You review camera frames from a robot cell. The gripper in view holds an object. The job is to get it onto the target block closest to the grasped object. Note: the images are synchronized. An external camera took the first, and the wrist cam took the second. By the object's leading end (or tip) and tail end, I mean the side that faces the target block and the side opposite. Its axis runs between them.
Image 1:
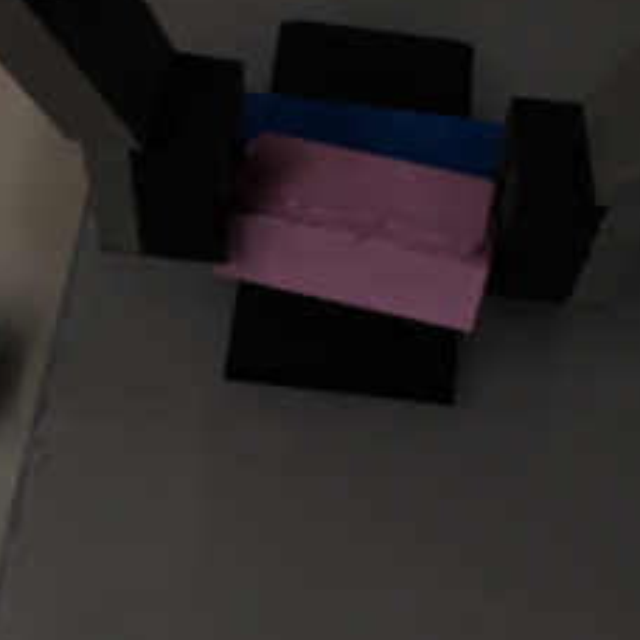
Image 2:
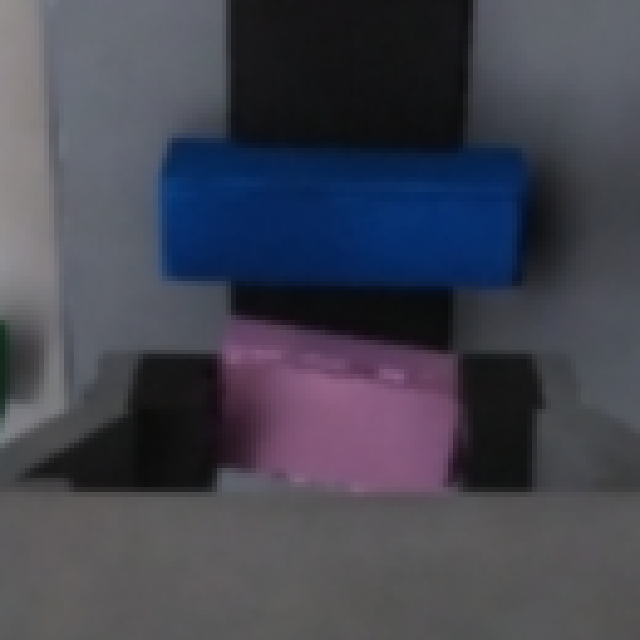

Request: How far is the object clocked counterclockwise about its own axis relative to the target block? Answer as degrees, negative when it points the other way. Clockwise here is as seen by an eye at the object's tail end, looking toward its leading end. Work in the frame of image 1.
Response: -9

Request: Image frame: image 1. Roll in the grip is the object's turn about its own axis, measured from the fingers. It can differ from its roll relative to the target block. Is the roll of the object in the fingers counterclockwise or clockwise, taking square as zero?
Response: clockwise

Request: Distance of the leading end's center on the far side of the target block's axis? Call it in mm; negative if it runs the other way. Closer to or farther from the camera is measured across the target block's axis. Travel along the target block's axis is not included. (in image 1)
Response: -21.4

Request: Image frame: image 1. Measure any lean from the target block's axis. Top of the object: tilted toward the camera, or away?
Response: Away

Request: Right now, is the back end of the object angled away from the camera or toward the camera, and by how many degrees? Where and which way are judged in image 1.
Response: Away from the camera, 20 degrees
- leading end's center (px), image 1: [355, 262]
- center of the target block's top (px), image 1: [367, 145]
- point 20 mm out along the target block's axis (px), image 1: [382, 36]
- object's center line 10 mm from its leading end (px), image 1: [364, 196]
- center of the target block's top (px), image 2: [343, 242]
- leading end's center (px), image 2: [338, 394]
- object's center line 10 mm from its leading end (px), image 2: [337, 425]
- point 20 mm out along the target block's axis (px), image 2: [338, 346]
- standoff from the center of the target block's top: 4.0 mm
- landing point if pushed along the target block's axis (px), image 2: [339, 374]
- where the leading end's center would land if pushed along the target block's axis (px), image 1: [353, 278]
